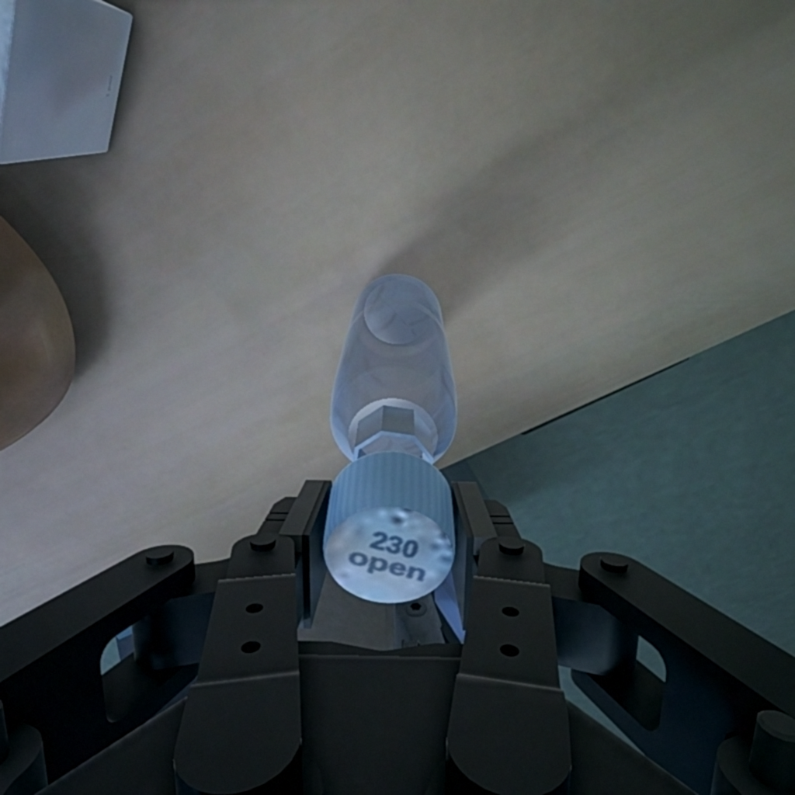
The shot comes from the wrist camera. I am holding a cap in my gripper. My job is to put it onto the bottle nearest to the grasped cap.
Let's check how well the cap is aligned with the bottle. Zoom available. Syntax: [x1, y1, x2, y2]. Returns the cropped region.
[240, 290, 540, 590]
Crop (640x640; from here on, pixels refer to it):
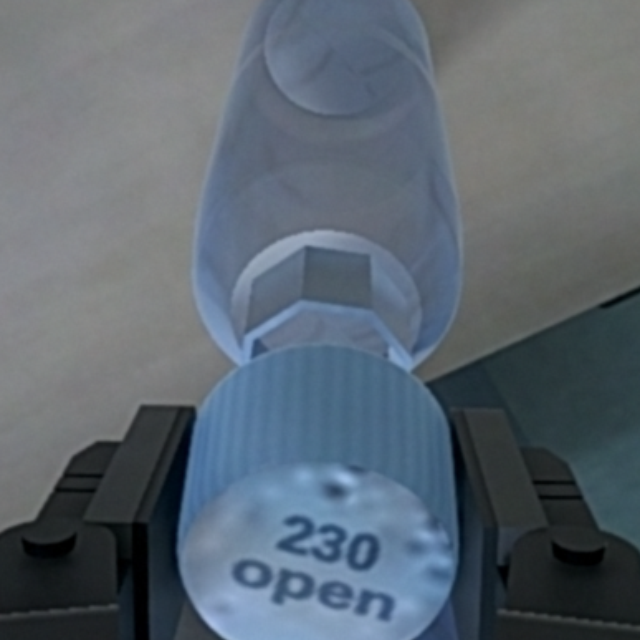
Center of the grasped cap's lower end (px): (321,448)
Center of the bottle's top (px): (323,377)
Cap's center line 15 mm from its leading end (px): (318,526)
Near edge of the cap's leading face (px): (325,338)
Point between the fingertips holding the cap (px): (320,497)
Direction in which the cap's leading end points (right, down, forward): [0.01, -0.46, 0.89]
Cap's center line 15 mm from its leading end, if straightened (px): (319,524)
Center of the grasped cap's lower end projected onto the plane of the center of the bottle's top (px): (326,325)
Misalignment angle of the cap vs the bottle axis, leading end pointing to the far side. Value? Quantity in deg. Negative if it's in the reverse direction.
-1
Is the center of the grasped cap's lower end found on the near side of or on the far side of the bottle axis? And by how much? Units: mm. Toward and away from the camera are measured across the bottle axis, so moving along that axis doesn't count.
9.6 mm to the near side
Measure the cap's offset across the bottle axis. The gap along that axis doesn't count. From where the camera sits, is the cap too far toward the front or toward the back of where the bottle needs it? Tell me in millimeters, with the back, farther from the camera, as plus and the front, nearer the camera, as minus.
-9.6 mm
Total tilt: 1 deg
